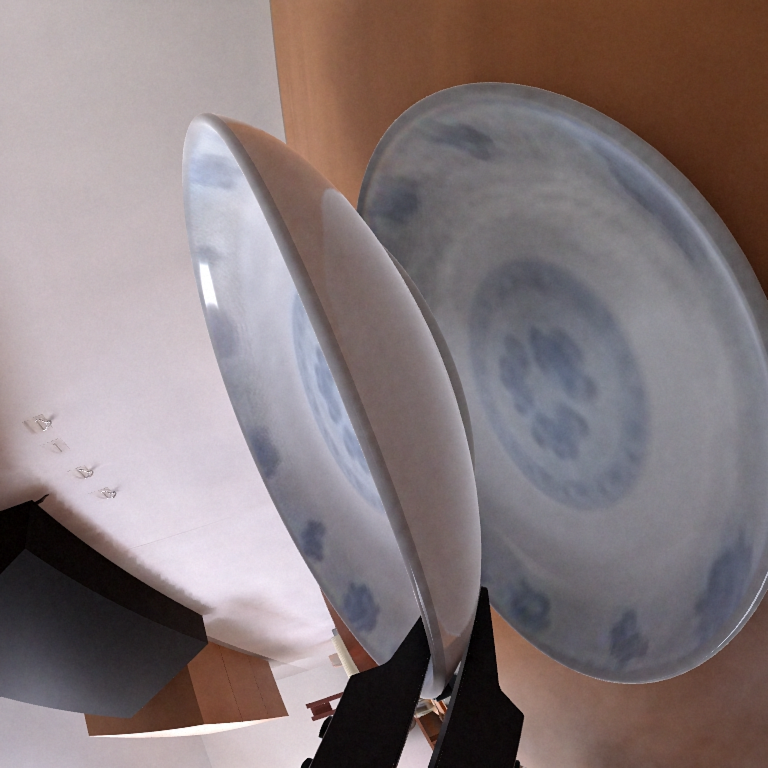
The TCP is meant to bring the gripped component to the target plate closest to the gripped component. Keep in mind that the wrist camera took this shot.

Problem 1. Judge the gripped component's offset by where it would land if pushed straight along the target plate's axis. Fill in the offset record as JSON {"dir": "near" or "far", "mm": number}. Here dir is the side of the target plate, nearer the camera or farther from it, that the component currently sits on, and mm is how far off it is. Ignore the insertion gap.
{"dir": "far", "mm": 27}

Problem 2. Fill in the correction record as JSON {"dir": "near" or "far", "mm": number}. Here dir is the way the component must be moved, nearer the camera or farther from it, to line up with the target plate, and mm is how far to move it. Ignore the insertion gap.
{"dir": "near", "mm": 27}

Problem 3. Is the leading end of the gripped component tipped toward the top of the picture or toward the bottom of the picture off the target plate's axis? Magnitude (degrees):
Up, 3°

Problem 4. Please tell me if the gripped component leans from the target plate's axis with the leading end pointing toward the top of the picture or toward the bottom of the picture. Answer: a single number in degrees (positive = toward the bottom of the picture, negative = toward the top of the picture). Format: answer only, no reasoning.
-3

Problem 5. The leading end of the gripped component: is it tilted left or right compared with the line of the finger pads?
Right

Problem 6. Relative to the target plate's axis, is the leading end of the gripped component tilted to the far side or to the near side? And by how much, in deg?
Far side, 9°
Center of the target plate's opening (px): (466, 426)
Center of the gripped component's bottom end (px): (358, 389)
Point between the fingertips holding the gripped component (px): (466, 584)
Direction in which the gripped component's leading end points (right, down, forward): [0.84, -0.34, 0.43]
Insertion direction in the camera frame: [0.91, -0.32, 0.27]
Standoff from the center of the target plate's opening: 24 mm
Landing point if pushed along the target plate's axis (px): (414, 369)
